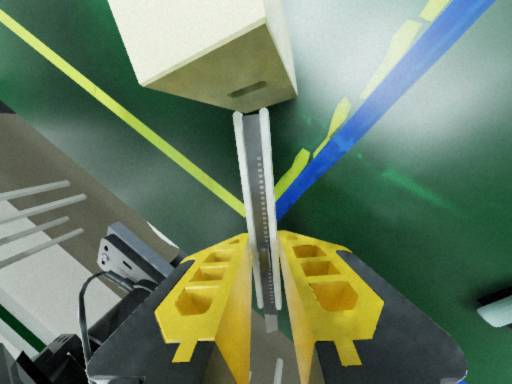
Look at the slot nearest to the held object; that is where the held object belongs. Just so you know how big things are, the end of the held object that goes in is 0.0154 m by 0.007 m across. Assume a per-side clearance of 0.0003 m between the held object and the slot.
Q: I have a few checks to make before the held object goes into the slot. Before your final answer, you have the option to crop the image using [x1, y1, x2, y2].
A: [150, 30, 340, 220]
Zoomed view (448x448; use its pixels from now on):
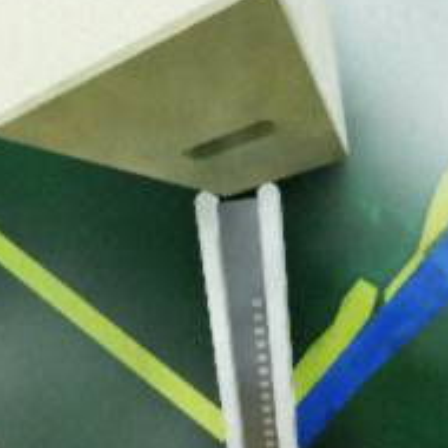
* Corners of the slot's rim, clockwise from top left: (177, 153), (268, 117), (280, 130), (197, 161)
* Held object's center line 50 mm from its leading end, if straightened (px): (289, 432)
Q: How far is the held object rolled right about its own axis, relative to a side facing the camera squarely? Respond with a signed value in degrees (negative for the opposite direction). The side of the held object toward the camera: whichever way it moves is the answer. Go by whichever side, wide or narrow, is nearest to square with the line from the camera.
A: -9
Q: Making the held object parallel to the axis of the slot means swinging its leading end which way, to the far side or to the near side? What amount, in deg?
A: Far side, 1°
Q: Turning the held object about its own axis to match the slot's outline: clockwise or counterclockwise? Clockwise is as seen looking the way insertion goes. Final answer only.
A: Counterclockwise
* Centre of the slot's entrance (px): (229, 141)
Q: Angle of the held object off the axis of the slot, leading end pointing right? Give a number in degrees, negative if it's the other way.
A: 7
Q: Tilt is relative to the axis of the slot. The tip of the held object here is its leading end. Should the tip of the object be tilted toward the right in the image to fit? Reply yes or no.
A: no
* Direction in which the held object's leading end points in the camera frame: [-0.10, -0.95, -0.31]
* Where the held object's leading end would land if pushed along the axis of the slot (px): (228, 151)
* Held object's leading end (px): (237, 189)
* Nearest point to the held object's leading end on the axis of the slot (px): (238, 183)
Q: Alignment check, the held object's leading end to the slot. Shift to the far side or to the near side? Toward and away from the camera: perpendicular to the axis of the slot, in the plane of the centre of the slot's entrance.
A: Near side
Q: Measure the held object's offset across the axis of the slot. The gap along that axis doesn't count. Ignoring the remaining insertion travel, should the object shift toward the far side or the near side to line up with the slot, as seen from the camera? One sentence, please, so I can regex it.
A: It should shift toward the near side.
